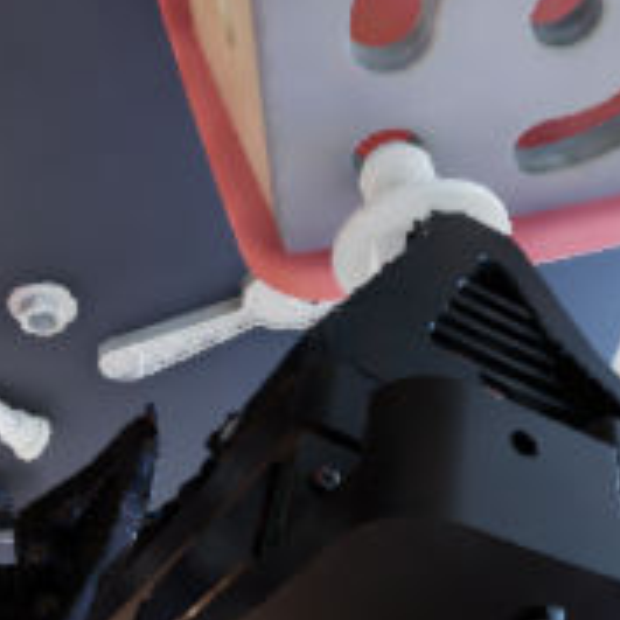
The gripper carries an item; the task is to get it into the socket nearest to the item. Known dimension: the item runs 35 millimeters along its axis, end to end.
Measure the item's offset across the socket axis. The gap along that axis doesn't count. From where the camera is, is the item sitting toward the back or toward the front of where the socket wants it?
back
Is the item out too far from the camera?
Yes
